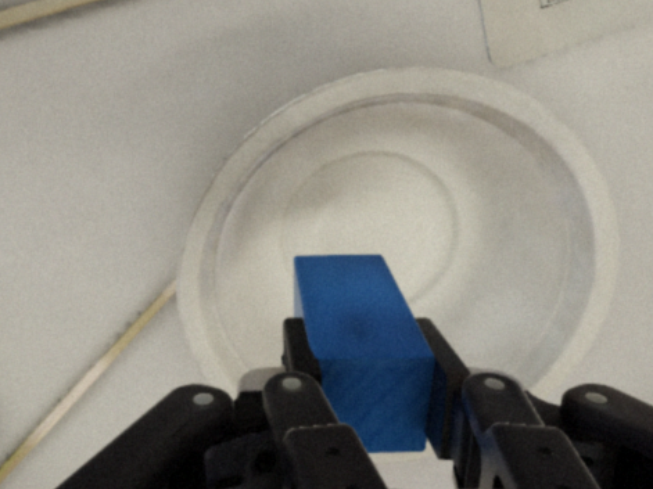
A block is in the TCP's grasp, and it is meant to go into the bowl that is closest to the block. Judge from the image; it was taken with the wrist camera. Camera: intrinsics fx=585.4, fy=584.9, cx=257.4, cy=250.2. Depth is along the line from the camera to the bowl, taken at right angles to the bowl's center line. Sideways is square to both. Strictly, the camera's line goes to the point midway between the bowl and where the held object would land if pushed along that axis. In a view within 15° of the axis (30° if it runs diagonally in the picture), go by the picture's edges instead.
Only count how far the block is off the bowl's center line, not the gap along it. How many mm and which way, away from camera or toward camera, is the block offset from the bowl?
12 mm toward the camera.
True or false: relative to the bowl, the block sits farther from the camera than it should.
False
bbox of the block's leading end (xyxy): [292, 253, 383, 331]
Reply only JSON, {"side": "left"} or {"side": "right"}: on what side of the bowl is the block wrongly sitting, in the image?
{"side": "left"}
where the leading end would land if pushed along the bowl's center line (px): (333,284)
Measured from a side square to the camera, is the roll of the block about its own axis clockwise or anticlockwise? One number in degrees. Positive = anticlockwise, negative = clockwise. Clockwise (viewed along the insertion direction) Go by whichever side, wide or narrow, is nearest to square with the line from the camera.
-17.2
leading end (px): (336,293)
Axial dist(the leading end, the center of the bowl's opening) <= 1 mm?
no
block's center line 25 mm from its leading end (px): (348,332)
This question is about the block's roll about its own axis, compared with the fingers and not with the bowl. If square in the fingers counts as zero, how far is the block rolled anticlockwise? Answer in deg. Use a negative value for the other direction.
+0.8
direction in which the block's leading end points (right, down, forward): [-0.02, -0.40, 0.92]
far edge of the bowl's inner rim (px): (449,435)
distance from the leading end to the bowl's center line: 23 mm
